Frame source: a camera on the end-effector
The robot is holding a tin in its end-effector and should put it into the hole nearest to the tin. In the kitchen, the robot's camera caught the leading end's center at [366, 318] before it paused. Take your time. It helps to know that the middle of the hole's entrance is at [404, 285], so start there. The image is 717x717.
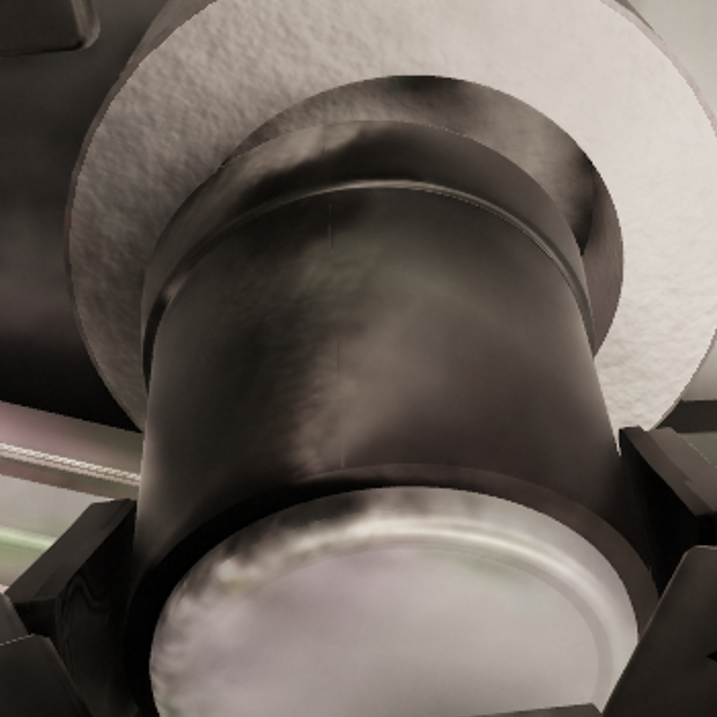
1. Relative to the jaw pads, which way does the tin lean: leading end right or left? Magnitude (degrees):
1° right
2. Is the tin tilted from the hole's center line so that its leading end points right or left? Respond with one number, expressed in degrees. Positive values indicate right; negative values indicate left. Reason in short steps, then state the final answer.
Leading end at [366, 318]
50 mm back along its center line: [380, 540]
If it were straight, that would be at [369, 523]
The difference has a component of 10.3 px right
At about 7.73 px/mm, that's 10.3 / 7.73 = 1.3 mm
Its tail end leans asin(1.3 / 50) = 1° that way, so its leading end points left
Answer: -1
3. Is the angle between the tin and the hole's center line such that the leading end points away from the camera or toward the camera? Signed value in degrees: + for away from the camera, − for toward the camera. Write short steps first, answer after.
Leading end at [366, 318]
50 mm back along its center line: [380, 540]
If it were straight, that would be at [369, 523]
The difference has a component of 18.1 px away from the camera
At about 5.77 px/mm, that's 18.1 / 5.77 = 3.1 mm
Its tail end leans asin(3.1 / 50) = 4° that way, so its leading end points toward the camera
Answer: -4
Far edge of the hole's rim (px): [411, 457]
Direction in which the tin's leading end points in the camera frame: [-0.06, -0.55, 0.84]
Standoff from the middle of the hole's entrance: 9.2 mm
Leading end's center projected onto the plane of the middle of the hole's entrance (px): [366, 291]
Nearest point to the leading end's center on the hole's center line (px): [407, 312]
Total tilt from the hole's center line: 4°
